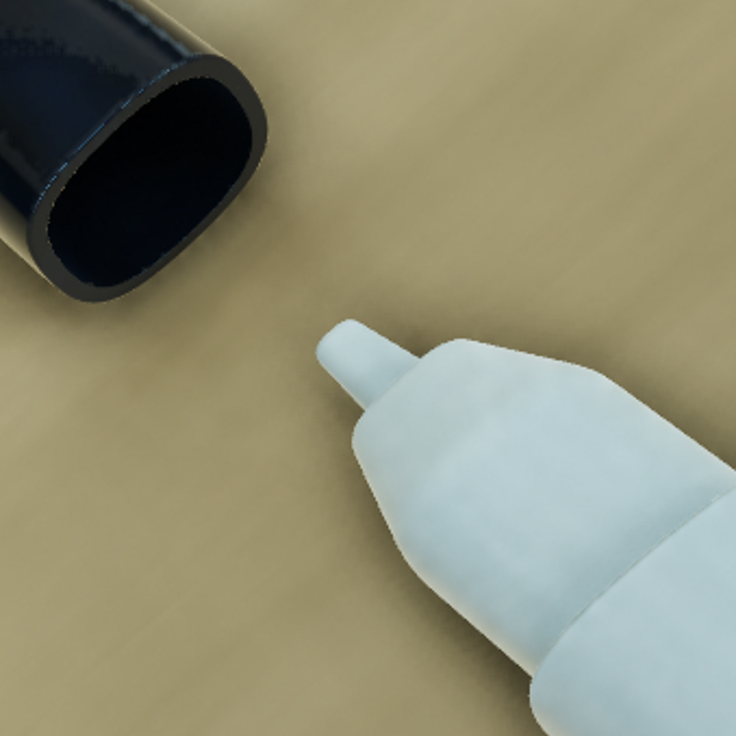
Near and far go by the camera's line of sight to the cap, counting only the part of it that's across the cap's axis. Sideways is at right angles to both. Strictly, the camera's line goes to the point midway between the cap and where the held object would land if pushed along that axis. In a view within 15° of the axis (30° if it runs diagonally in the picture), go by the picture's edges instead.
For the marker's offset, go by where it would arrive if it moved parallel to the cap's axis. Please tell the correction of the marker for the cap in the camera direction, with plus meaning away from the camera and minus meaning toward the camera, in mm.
-1.5 mm
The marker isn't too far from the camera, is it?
Yes, it is.
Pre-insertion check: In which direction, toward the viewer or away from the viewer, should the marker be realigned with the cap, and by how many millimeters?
Toward the viewer, 1.5 mm
